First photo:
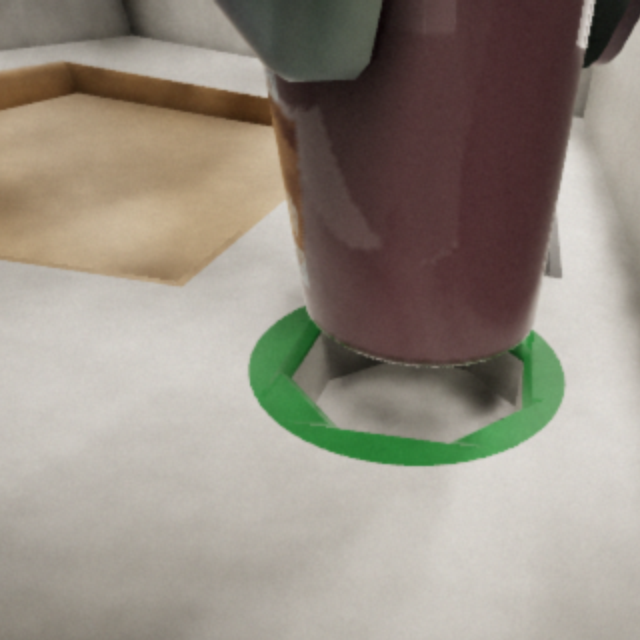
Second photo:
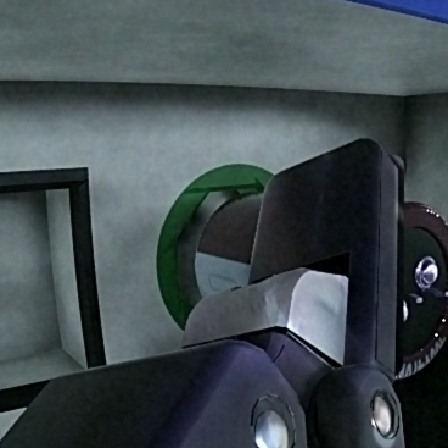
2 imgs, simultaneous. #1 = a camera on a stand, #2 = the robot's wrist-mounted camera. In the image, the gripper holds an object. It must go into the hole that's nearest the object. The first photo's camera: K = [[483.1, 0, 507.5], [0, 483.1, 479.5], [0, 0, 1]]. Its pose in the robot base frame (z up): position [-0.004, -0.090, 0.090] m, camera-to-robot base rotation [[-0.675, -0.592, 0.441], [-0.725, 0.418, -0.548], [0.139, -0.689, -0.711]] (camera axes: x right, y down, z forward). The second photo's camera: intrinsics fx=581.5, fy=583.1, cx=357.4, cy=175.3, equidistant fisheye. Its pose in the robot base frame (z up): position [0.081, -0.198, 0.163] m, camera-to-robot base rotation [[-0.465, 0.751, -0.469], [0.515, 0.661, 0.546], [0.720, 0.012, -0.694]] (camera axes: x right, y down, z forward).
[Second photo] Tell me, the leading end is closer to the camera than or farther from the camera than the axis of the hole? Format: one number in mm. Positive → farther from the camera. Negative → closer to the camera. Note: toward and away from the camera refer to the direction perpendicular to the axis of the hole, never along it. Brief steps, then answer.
The second photo: leading end at (250, 259), hole at (239, 257)
The first photo: leading end at (424, 310), hole at (416, 359)
Let g be the gap along the axis, d the offset away from the second photo's camera, and s the offset downward in the second photo
s ≈ -0.2 mm
In the second photo it looks 2.5 mm out along the axis: 0.58 g + 0.82 d = 2.5
In the first photo it looks 6.6 mm out along the axis: 0.84 g - 0.48 d + 0.25 s = 6.6
Solving: g = 6.9 mm, d = -1.8 mm
=> -1.8

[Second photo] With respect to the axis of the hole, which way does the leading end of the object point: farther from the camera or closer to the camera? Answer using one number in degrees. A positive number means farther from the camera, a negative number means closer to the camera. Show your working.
Leading end at (250, 259)
50 mm back along its center line: (431, 296)
If it were straight, that would be at (432, 293)
The difference has a component of 0.0 px farther from the camera
At about 3.56 px/mm, that's 0.0 / 3.56 = 0.0 mm
Its tail end leans asin(0.0 / 50) = 0° that way
=> 0

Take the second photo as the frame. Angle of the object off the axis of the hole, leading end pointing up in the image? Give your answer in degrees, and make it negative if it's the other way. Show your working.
Leading end at (250, 259)
50 mm back along its center line: (431, 296)
If it were straight, that would be at (432, 293)
The difference has a component of 2.6 px down in the image
At about 6.14 px/mm, that's 2.6 / 6.14 = 0.4 mm
Its tail end leans asin(0.4 / 50) = 0° that way
=> 0

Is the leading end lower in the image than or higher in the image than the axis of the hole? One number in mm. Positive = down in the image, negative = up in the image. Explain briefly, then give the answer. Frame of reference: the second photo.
Leading end at (250, 259), hole at (239, 257)
Gap along the axis ≈ 6.9 mm
Pushed straight in, it lands at (233, 255)
Its miss has a component of 0.9 px up in the image
Scale that way ≈ 4.28 px/mm
Offset = 0.9 / 4.28 = 0.2 mm
=> -0.2

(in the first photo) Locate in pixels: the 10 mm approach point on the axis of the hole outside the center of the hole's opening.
(417, 292)

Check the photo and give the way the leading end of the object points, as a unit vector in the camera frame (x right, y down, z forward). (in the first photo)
[-0.13, 0.69, 0.71]

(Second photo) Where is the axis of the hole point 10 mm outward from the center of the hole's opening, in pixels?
(265, 263)

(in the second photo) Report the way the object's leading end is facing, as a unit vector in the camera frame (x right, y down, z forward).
[-0.72, -0.02, 0.70]

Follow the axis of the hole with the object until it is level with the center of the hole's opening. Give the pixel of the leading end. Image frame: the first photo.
(424, 353)

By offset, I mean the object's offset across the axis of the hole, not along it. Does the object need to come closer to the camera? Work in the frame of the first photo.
Yes.

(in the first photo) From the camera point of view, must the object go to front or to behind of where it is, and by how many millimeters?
To front, 1.5 mm
